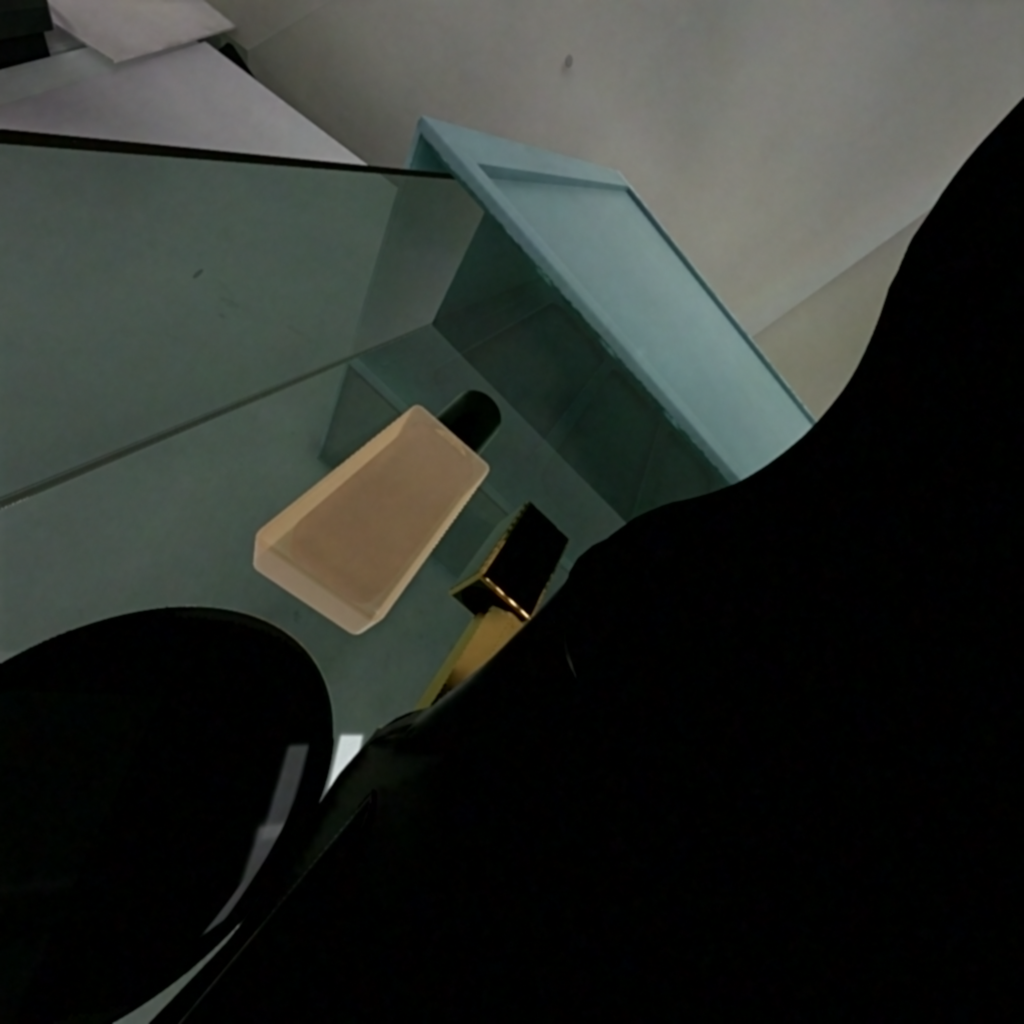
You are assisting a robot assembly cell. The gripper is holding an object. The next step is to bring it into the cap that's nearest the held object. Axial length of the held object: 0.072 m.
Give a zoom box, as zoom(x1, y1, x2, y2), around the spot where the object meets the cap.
zoom(440, 540, 590, 690)
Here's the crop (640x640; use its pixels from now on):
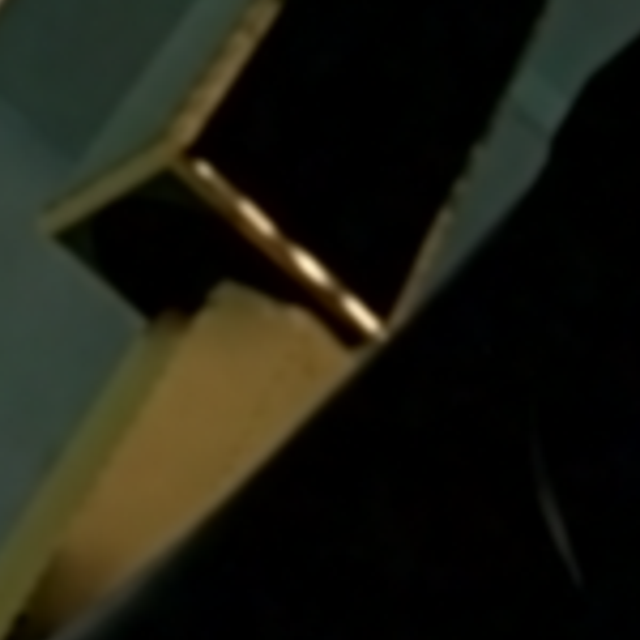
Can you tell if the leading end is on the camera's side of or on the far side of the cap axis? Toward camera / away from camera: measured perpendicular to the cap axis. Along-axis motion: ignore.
camera's side
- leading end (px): (267, 364)
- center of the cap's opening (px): (201, 286)
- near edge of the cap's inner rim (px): (231, 228)
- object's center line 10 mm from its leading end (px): (199, 485)
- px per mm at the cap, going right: 13.4
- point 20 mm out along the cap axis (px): (57, 525)
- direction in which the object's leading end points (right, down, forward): [0.43, -0.57, 0.70]
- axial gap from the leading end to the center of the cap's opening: 4 mm
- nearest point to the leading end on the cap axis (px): (173, 333)
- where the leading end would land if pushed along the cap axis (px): (294, 315)
